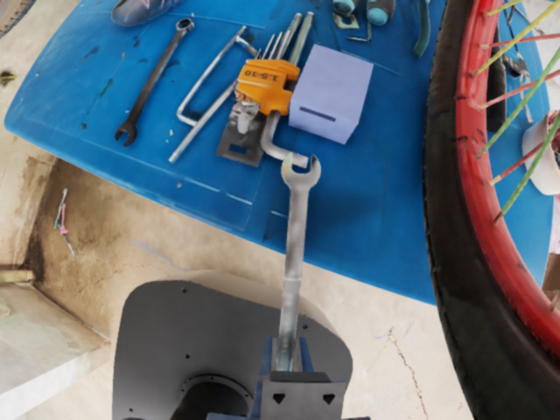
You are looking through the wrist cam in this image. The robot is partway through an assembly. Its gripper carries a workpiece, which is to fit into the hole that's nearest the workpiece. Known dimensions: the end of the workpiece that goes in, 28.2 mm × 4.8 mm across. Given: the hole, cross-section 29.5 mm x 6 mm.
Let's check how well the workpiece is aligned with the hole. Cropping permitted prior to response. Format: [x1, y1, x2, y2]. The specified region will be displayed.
[160, 90, 380, 310]
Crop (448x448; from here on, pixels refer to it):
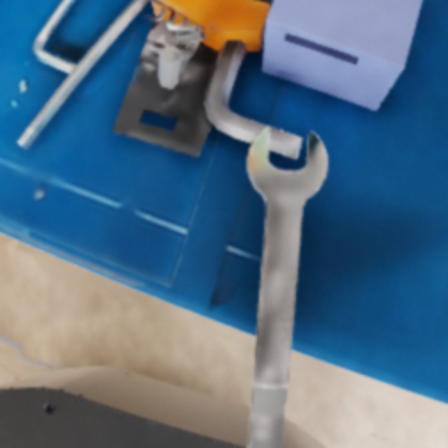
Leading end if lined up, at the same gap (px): (290, 132)
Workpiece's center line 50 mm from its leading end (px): (279, 272)
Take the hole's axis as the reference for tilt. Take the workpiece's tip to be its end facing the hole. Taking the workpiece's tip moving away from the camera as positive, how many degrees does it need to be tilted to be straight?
3°
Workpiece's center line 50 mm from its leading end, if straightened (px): (241, 264)
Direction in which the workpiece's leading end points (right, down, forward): [0.08, -0.99, 0.08]
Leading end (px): (289, 129)
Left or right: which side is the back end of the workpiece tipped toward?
Right
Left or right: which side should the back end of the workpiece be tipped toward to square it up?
Left
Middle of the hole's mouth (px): (320, 48)
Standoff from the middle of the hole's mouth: 36.4 mm
